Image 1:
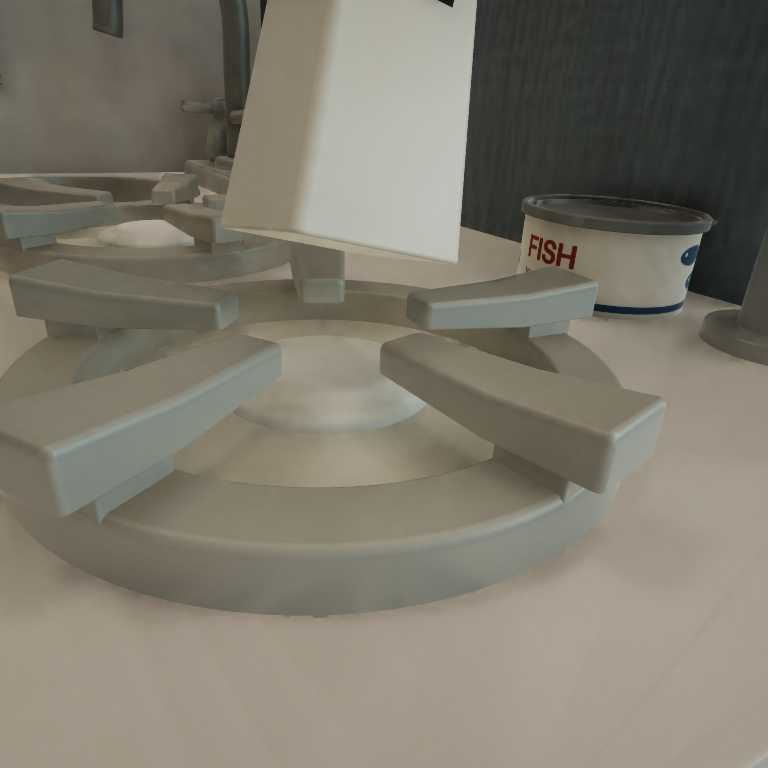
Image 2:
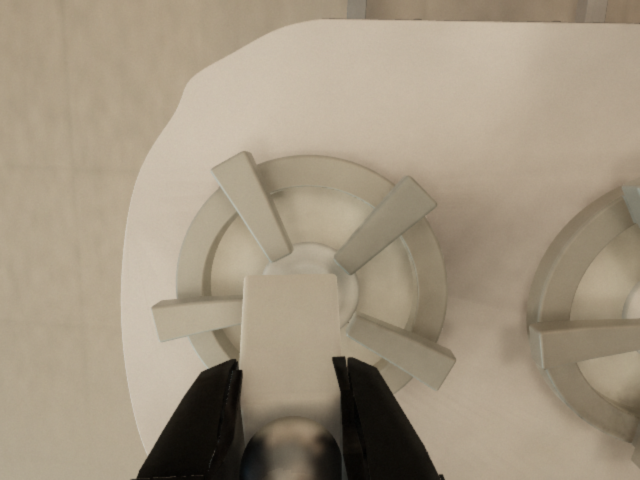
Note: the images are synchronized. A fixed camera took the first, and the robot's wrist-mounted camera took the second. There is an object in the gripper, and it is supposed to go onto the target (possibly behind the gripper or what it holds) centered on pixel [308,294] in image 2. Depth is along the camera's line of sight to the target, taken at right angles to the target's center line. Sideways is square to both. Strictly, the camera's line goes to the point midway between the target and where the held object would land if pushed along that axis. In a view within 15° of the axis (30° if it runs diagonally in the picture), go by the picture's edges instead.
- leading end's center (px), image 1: x=335, y=245
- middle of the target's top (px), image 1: x=326, y=359
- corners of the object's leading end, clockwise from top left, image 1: x=217, y=227, x=293, y=232, x=461, y=265, x=362, y=254
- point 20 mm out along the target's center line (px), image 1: x=326, y=271
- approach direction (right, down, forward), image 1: [-0.05, 0.90, 0.42]
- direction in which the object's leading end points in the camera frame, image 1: [-0.16, 0.97, 0.18]
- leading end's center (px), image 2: x=291, y=312
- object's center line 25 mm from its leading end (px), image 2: x=291, y=353
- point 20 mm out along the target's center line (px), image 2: x=303, y=308
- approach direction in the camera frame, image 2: [0.08, -0.16, 0.98]
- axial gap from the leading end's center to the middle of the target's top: 26 mm
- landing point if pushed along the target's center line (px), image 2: x=299, y=293
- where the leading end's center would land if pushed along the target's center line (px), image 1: x=334, y=365
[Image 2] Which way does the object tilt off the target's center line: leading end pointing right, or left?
left
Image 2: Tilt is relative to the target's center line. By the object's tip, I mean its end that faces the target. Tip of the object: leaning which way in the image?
Left
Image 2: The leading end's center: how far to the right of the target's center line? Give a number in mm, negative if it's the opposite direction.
-4
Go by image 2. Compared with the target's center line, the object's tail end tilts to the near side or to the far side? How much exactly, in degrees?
10 deg to the far side
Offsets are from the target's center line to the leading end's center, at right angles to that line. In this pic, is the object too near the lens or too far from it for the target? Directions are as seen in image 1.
Too near
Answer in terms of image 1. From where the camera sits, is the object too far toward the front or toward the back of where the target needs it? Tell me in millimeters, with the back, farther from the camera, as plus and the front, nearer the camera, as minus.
-4 mm
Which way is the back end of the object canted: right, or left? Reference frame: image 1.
It's canted right.
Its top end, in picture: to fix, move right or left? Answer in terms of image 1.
left
